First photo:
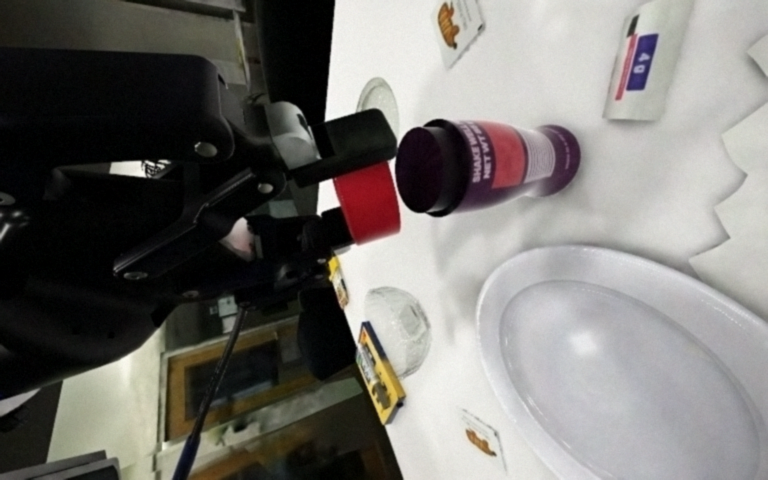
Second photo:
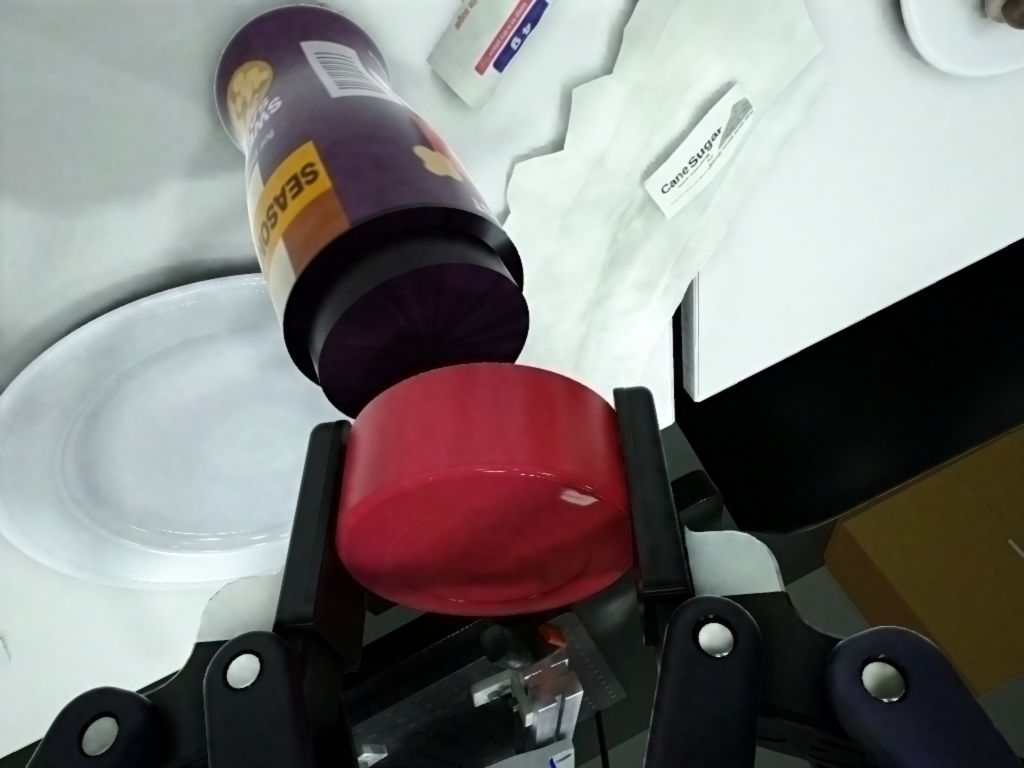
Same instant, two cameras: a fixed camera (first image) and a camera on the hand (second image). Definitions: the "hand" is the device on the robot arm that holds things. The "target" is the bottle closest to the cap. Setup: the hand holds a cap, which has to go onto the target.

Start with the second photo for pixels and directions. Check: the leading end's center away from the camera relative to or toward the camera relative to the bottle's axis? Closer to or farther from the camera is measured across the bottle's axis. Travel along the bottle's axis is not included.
away
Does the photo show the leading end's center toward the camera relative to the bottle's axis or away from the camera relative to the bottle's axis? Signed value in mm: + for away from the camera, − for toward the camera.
6.4
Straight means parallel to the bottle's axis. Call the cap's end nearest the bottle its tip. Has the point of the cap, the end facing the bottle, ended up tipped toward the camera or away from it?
Away from it
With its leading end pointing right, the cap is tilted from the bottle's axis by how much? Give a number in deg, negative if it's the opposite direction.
20
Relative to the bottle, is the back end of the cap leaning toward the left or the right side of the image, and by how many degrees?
Toward the left side, 20 degrees
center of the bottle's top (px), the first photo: (415, 172)
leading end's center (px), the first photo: (382, 181)
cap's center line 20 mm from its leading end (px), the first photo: (339, 194)
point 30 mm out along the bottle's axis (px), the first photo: (361, 176)
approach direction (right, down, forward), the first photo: [0.88, -0.18, 0.44]
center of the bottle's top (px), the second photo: (429, 352)
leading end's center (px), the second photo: (488, 454)
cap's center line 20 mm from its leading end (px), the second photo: (489, 556)
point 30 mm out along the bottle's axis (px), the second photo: (487, 475)
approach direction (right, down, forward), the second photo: [-0.39, -0.71, 0.59]
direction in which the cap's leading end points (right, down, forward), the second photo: [-0.03, -0.75, 0.66]
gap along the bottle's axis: 22.5 mm
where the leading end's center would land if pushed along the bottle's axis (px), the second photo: (445, 367)
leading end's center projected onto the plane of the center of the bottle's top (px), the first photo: (423, 178)
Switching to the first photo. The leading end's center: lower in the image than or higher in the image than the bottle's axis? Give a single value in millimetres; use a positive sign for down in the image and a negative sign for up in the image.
3.1
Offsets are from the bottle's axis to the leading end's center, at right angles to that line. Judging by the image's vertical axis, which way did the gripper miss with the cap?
Down
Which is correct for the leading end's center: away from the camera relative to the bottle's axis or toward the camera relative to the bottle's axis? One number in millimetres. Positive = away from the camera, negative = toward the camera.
-5.8
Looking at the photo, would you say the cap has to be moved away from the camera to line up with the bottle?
Yes
